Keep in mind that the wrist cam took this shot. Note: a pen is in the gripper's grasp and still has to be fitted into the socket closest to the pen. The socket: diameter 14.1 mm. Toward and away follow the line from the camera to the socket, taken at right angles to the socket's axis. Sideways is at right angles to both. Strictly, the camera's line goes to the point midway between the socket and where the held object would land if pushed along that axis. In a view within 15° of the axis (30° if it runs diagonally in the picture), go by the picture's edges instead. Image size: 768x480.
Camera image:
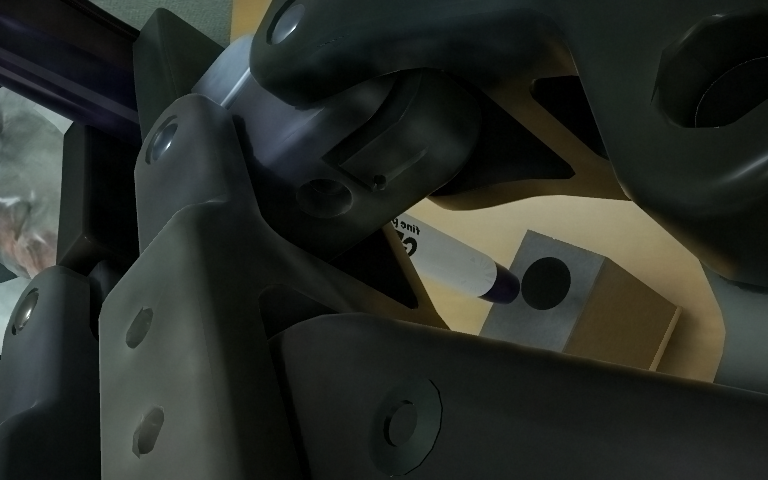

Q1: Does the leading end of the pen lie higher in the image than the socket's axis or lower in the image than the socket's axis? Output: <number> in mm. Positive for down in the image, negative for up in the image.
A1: 6
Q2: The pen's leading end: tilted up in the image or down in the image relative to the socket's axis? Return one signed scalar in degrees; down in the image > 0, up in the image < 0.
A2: -1
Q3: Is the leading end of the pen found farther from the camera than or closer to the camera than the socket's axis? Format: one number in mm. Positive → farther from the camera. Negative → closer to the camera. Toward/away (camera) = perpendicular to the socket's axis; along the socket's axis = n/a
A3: 2
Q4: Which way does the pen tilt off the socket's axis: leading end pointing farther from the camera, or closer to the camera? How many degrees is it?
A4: 0°
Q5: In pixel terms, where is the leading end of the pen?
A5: (509, 290)
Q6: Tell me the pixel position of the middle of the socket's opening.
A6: (545, 283)
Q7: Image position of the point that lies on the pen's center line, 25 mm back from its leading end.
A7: (452, 262)
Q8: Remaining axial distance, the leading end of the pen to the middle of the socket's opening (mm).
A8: 9 mm
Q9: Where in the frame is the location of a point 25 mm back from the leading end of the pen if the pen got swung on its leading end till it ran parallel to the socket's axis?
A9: (453, 260)
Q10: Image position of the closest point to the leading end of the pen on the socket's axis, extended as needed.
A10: (527, 272)
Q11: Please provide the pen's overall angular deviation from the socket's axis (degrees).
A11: 1
